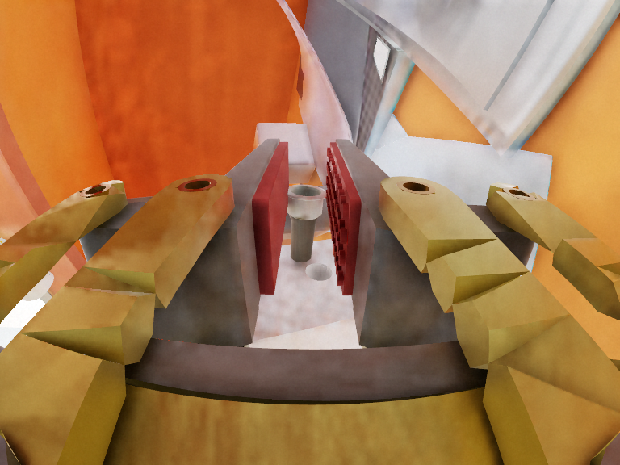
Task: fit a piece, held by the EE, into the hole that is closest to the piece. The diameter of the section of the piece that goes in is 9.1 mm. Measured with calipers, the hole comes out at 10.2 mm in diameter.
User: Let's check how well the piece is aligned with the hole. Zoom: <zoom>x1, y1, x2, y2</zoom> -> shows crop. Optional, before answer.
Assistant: <zoom>240, 140, 380, 280</zoom>
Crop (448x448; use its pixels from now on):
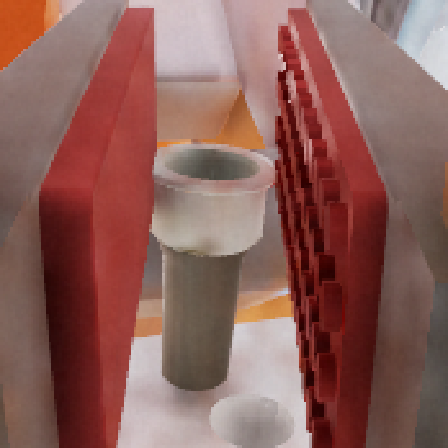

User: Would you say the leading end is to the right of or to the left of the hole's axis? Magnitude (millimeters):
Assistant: left, 8 mm

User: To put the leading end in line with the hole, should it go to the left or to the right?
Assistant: right
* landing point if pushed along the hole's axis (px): [193, 382]

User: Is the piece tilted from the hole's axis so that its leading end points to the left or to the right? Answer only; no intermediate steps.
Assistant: right

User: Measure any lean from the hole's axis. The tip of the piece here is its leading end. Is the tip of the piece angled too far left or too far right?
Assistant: Too far right
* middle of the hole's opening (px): [252, 421]
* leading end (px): [193, 375]

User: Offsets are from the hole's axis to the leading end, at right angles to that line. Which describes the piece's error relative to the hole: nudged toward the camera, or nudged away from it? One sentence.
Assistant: It's nudged away from the camera.

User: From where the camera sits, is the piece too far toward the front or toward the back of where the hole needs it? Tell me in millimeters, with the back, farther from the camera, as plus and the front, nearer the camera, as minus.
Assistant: +6 mm

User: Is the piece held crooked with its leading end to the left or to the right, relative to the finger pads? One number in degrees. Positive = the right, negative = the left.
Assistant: -4.1
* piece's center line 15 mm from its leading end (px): [202, 265]
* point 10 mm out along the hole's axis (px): [263, 353]
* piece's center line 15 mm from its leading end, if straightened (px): [205, 272]
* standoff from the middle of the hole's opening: 1 mm
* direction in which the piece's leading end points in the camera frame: [-0.08, 0.89, 0.45]

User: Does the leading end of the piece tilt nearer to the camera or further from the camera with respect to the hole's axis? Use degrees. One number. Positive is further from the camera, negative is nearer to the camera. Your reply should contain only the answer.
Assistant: -6.5
